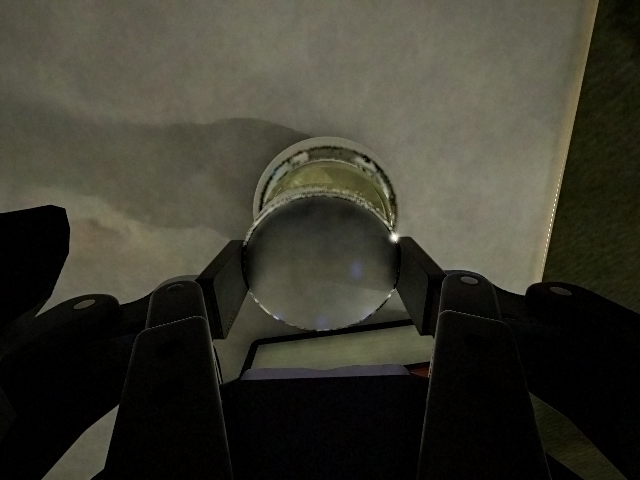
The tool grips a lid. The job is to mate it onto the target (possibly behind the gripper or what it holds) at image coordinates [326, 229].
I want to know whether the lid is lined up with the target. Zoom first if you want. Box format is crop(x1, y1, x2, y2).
crop(180, 80, 460, 360)
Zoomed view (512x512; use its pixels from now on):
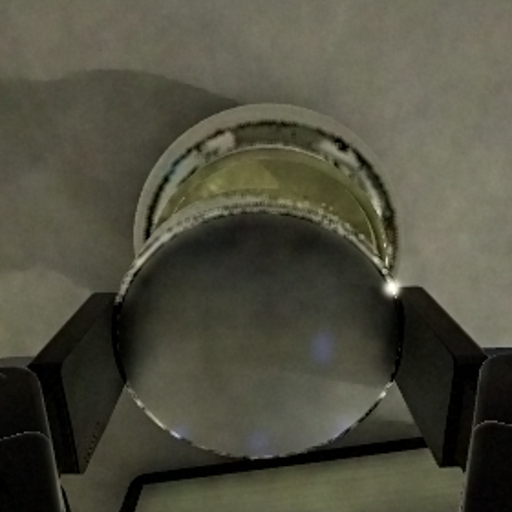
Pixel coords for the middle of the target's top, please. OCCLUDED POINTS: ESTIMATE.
(268, 273)
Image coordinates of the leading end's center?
(258, 320)
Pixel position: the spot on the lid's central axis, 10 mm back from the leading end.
(258, 341)
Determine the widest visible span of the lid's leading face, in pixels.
267 px
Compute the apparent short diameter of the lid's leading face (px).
236 px
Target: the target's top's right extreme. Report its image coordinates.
(390, 275)
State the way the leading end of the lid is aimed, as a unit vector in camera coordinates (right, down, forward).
[0.00, -0.42, 0.91]
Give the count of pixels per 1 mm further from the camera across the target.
3.8
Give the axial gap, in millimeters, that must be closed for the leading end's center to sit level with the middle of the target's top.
11 mm
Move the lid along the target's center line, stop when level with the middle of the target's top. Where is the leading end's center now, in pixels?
(258, 303)
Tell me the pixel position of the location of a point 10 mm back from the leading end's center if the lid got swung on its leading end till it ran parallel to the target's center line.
(257, 338)
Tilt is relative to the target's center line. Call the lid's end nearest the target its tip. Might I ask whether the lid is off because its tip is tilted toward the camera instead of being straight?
Yes
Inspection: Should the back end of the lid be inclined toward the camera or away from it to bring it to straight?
The back end should be inclined 5° toward the camera.
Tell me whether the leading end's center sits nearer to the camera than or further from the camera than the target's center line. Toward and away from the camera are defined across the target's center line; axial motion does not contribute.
Further
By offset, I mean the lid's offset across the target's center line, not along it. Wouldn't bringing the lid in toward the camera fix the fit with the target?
Yes
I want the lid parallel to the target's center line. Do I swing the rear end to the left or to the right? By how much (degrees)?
Left, 1°
